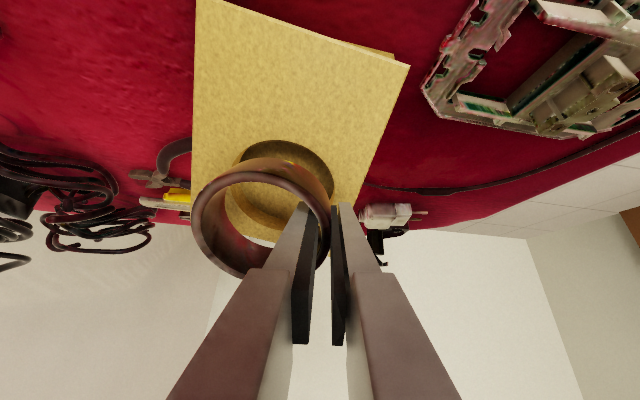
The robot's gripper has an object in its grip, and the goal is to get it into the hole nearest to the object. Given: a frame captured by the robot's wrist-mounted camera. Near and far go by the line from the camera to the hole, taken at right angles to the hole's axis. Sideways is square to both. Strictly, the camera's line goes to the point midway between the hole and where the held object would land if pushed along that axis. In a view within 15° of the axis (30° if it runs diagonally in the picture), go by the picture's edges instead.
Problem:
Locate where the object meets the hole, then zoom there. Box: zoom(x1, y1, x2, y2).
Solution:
zoom(180, 120, 360, 300)
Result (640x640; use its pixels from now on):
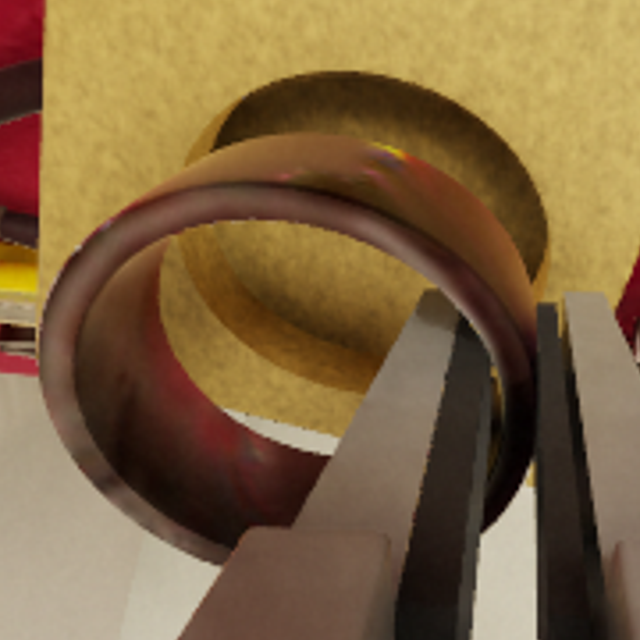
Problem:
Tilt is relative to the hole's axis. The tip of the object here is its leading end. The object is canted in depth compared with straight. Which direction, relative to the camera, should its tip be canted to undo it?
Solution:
Toward the camera
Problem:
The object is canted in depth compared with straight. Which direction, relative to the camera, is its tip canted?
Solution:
Away from the camera
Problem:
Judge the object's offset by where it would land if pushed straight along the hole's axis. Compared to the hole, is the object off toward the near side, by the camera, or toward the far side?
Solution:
Toward the far side, 2.6 mm.
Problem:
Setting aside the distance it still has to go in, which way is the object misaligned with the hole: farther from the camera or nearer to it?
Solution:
Farther
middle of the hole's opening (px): [362, 247]
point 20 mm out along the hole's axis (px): [324, 327]
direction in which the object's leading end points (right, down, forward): [0.03, -0.40, 0.92]
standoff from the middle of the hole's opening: 14.3 mm
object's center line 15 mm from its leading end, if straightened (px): [294, 401]
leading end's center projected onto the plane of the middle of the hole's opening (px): [358, 266]
